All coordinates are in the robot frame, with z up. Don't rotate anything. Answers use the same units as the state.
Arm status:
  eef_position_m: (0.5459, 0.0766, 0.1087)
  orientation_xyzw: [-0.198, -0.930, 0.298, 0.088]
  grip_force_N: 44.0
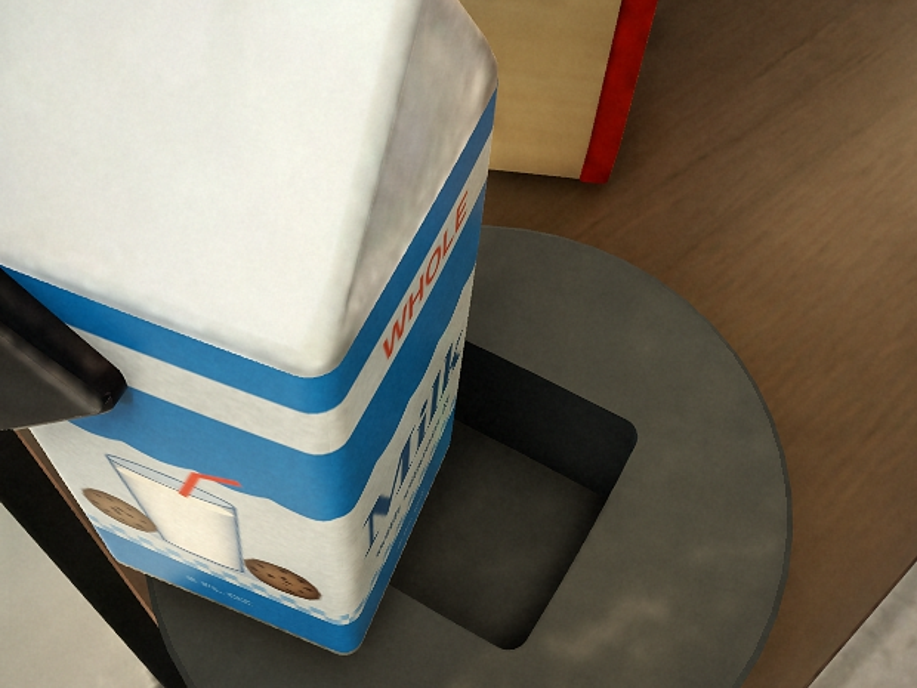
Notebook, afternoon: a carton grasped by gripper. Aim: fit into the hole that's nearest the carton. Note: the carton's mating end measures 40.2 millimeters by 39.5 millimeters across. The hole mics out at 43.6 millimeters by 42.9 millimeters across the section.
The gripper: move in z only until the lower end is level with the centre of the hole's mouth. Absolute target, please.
(0.5459, 0.0766, 0.1045)
